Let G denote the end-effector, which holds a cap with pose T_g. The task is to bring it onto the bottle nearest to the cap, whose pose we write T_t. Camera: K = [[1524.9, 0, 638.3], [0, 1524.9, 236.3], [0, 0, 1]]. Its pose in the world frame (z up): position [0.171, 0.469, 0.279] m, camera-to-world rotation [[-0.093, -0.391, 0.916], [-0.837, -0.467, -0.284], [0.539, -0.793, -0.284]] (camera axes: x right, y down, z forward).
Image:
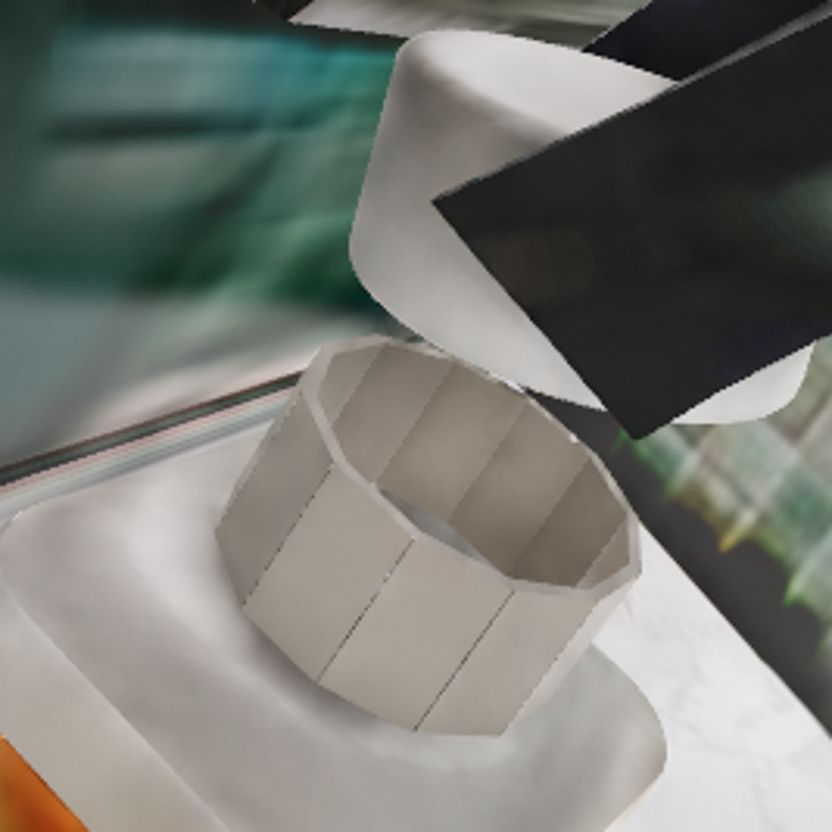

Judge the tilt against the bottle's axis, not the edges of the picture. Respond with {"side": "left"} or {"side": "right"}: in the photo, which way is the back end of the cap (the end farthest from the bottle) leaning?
{"side": "left"}
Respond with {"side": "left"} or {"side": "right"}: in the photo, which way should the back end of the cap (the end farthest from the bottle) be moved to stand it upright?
{"side": "right"}
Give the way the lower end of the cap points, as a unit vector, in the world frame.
[-0.08, -0.24, -0.97]
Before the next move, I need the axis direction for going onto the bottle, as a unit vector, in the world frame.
[0.00, 0.00, -1.00]
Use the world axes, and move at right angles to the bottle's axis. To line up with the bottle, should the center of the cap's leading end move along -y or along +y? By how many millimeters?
0.2 mm -y
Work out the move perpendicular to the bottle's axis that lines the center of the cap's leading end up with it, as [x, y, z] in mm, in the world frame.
[0.0, -0.2, 0.0]
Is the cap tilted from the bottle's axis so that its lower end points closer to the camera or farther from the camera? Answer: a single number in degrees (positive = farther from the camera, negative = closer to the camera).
0
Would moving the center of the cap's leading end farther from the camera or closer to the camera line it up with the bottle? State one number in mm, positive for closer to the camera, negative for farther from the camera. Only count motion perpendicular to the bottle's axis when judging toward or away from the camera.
-0.1
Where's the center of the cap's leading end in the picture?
(573,317)
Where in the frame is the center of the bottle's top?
(480,459)
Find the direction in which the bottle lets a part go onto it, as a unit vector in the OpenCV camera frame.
[-0.54, 0.79, 0.28]
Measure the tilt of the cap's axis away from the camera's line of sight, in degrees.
71
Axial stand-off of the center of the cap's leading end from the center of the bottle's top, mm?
17.0 mm
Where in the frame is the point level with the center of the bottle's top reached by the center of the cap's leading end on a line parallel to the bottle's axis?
(478,458)
